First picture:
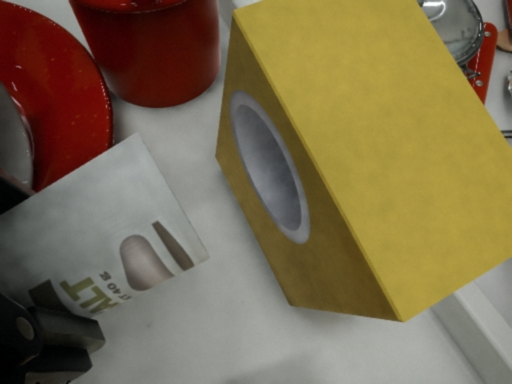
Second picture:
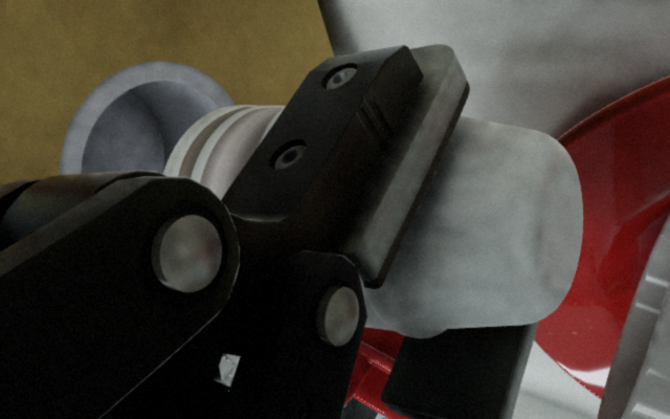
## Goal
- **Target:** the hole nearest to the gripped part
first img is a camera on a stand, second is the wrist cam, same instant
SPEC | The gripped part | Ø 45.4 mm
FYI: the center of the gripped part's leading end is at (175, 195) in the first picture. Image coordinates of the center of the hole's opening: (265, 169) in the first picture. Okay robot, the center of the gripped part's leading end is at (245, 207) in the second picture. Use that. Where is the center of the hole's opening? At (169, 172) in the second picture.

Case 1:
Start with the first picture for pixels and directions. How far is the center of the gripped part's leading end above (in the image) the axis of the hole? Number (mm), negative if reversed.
4

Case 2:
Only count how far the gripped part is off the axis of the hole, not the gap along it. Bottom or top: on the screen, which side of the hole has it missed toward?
top

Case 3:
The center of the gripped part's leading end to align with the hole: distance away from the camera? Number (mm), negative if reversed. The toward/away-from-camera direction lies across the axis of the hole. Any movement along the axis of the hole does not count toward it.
2

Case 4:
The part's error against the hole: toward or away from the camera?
Toward

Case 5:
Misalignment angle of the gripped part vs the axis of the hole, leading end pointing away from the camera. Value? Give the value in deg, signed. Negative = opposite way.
-3

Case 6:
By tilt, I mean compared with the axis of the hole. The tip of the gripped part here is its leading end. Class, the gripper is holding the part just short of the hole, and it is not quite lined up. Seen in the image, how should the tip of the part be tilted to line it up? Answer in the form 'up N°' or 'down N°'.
down 5°

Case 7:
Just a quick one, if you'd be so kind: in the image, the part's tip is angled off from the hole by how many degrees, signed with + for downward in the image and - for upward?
-5°
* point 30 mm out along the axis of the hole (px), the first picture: (184, 205)
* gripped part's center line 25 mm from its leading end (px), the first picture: (102, 235)
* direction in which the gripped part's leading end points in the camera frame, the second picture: [-0.77, -0.05, 0.64]
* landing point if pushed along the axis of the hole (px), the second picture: (166, 190)
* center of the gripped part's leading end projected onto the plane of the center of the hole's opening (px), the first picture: (262, 157)

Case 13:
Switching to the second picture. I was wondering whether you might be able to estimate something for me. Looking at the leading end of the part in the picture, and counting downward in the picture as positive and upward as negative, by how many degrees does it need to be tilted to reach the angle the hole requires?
-6°
